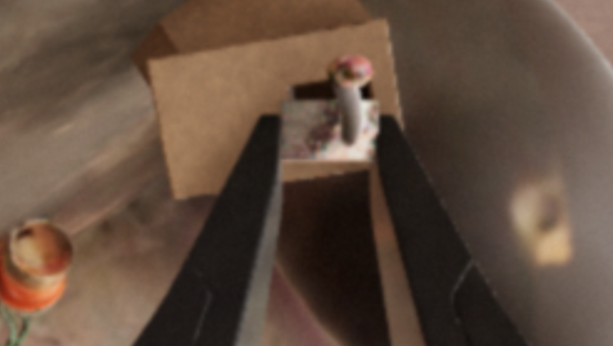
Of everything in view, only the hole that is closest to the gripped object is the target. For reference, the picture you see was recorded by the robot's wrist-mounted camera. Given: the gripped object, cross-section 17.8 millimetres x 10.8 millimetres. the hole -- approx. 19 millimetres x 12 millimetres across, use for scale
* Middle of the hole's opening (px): (332, 105)
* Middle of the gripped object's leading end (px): (326, 133)
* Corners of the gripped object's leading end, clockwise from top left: (281, 105), (372, 106), (372, 162), (280, 161)
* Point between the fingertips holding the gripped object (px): (333, 121)
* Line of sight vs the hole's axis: 6°
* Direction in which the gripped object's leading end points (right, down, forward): [0.01, 0.08, 1.00]
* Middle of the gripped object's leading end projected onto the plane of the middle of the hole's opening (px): (326, 118)

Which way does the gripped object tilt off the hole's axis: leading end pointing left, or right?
Left

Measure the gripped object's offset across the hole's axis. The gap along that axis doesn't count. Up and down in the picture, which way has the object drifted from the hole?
Down

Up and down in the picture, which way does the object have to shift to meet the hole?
Up

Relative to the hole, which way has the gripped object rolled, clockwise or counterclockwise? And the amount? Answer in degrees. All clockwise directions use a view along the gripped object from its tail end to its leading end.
Clockwise, 10°

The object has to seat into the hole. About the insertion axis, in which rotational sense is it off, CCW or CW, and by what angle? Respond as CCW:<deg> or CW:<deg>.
CW:10

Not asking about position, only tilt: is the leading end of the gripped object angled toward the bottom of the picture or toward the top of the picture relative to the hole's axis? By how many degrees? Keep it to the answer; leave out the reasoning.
Down, 13°

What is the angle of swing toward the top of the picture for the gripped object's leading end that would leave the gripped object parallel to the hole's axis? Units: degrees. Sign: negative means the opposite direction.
13
